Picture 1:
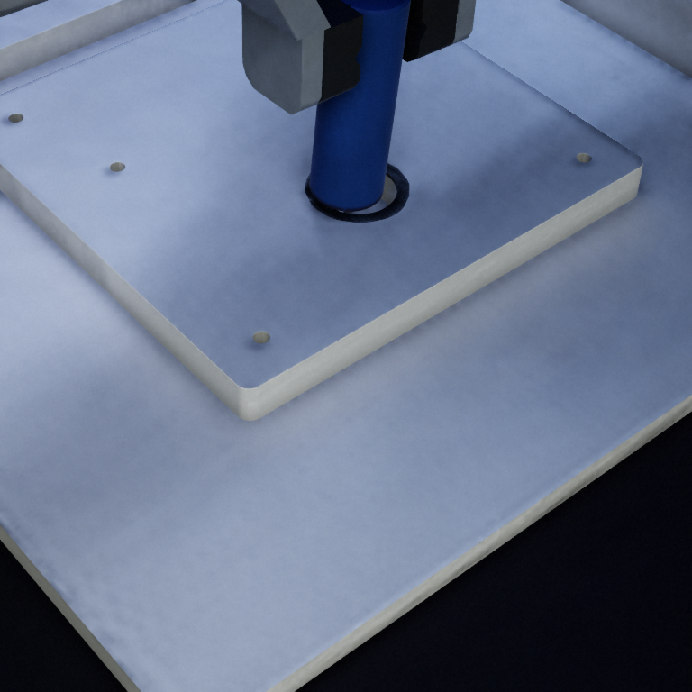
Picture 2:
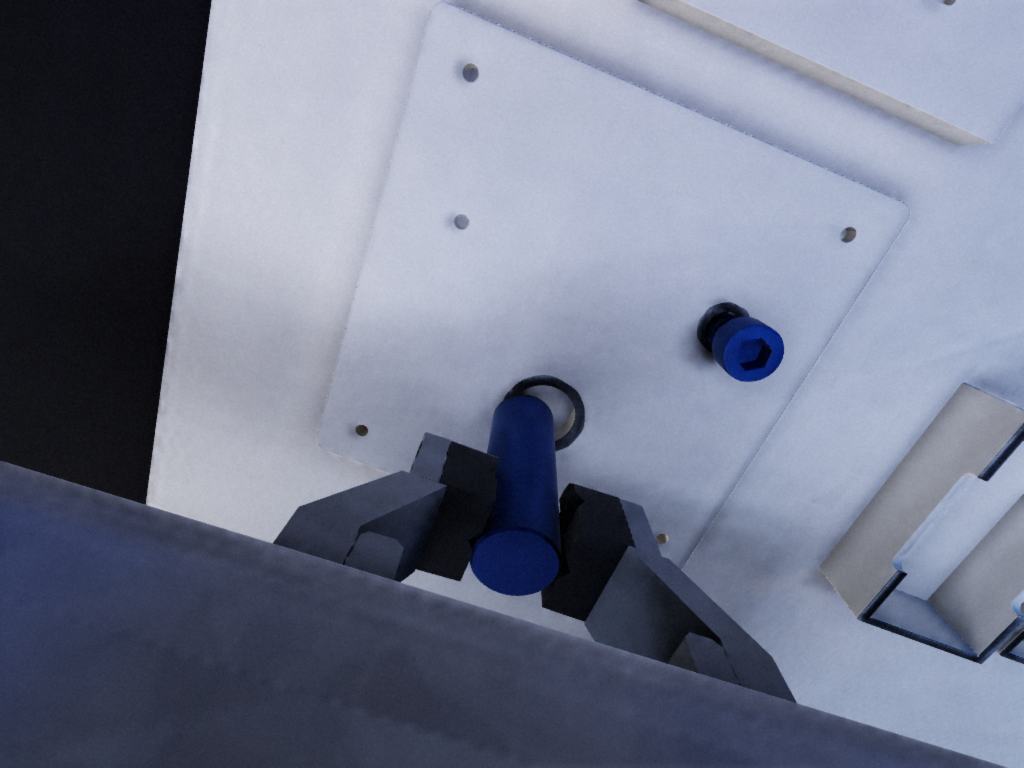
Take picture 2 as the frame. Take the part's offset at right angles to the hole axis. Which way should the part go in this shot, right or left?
It should go right.
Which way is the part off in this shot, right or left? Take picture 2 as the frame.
It's off to the left.
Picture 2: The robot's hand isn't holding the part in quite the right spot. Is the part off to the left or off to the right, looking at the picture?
It's off to the left.
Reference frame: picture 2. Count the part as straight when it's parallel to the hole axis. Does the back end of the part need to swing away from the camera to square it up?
No
